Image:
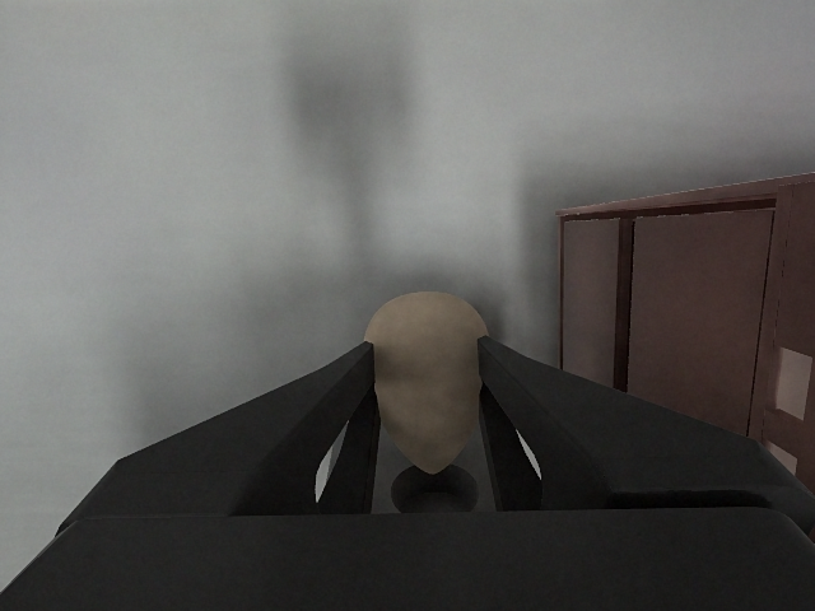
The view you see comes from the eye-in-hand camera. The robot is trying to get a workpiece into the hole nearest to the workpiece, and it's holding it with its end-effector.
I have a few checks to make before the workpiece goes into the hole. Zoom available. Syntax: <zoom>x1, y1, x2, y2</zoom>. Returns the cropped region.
<zoom>210, 250, 550, 590</zoom>
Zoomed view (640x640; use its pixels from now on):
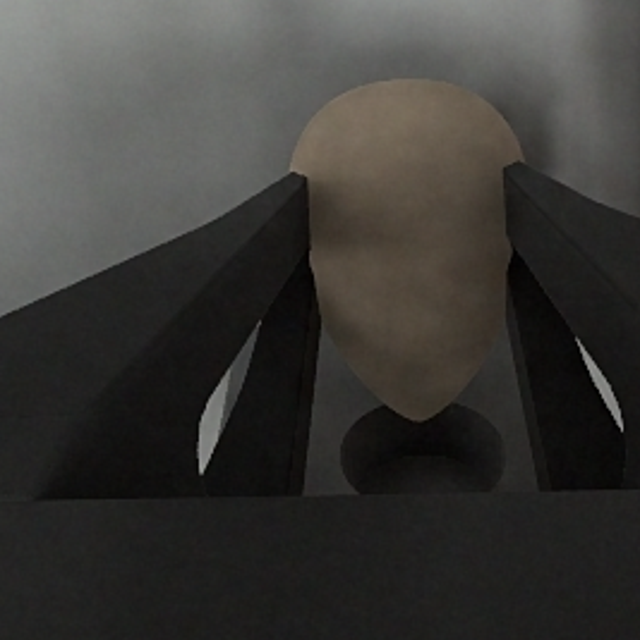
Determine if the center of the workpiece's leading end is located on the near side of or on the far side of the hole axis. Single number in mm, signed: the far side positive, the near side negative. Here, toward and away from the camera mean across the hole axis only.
+6
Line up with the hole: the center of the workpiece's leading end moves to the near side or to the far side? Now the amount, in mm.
near side, 6 mm
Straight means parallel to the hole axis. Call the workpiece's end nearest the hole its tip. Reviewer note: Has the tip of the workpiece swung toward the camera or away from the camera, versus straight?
The tip has swung 11° toward the camera.
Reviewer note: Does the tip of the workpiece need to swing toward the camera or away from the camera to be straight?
The tip needs to swing 11° away from the camera.
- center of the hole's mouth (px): (422,449)
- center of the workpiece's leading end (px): (419,420)
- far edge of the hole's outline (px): (419,398)
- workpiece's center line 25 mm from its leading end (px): (411,271)
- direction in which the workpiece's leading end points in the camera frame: [0.05, 1.00, 0.02]
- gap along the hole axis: 1 mm
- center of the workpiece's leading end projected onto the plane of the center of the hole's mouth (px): (419,426)
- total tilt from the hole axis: 11°
